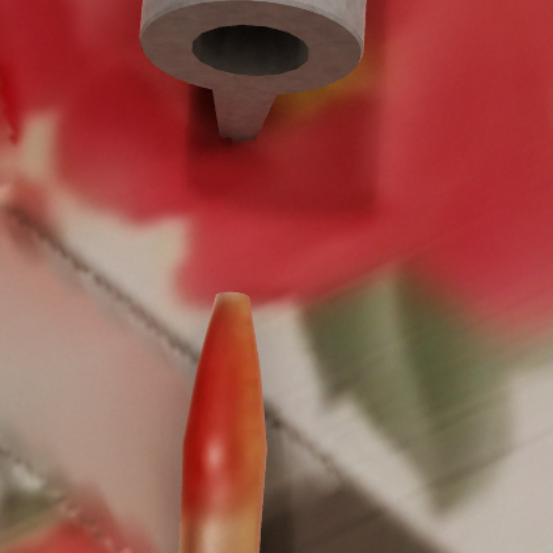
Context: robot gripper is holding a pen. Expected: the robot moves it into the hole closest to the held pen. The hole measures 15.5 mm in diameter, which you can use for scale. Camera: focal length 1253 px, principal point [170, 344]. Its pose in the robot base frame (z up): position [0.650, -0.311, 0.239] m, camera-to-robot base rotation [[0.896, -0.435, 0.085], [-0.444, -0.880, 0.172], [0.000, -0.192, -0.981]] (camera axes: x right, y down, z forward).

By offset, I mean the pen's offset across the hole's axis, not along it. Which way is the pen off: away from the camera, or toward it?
away
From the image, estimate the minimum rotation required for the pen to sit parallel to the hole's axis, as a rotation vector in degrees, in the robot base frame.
[2, -1, -1]
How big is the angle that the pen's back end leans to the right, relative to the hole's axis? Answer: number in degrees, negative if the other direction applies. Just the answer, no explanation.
+1
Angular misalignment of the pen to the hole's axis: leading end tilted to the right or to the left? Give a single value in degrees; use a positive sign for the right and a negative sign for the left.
-1
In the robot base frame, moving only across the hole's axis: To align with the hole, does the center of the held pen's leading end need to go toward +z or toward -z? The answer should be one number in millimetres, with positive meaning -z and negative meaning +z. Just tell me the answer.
-3
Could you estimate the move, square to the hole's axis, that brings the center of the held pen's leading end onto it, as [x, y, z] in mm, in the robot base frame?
[-0.1, 0.1, 2.7]
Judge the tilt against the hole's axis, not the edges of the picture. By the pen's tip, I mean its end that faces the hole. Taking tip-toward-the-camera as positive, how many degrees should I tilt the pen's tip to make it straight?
2 degrees
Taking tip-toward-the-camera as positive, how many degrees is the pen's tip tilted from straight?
-2 degrees
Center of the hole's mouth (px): [250, 51]
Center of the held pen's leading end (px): [232, 296]
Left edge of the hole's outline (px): [190, 47]
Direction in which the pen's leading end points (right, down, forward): [0.06, -0.97, 0.23]
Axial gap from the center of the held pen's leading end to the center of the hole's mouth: 33 mm
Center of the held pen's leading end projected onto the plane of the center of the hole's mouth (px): [250, 59]
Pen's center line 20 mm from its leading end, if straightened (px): [221, 450]
